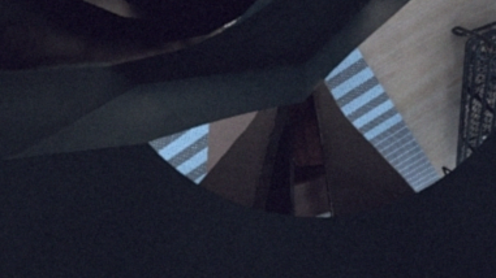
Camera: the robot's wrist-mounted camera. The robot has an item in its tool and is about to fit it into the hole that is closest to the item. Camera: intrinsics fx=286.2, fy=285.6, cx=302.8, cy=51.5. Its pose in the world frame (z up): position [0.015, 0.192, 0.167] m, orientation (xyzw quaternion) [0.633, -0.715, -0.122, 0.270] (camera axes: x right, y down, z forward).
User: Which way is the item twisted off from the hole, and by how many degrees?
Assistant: Clockwise, 12°

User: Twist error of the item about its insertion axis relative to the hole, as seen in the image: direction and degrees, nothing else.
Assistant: clockwise 12°
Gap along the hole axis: 4.9 mm
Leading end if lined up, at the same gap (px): (306, 155)

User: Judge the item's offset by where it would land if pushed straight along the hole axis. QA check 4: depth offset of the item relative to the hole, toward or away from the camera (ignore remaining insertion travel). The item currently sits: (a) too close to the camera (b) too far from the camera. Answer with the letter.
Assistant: a

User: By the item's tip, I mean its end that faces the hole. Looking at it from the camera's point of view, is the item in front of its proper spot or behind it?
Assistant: front

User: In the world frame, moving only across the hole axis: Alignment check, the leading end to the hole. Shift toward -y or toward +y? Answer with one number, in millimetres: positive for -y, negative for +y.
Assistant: -2.0

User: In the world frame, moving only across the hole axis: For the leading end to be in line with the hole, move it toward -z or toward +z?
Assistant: -z

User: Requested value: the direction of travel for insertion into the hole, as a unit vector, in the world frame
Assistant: [-1.00, -0.10, 0.00]
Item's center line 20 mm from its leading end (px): (305, 120)

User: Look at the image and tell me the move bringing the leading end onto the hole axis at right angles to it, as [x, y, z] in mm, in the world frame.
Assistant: [-0.2, 2.0, -2.5]
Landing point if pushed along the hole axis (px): (313, 165)

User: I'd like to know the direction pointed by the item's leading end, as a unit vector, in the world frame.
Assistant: [-0.97, -0.04, 0.25]

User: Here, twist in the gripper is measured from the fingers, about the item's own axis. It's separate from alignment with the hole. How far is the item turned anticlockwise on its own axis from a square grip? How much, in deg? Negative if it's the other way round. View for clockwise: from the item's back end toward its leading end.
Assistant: 0
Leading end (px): (311, 158)
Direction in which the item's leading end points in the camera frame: [0.15, 0.93, 0.32]

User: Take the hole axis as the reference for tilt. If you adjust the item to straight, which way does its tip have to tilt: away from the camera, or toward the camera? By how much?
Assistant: Away from the camera, 15 degrees

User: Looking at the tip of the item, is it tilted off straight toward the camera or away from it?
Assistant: Toward

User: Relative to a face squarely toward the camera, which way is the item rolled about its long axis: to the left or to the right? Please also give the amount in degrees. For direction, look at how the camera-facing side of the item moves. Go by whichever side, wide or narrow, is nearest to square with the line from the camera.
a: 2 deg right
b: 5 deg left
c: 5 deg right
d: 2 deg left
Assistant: b
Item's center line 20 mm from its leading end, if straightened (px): (305, 129)
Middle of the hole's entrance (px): (307, 162)
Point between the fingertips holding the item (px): (300, 90)
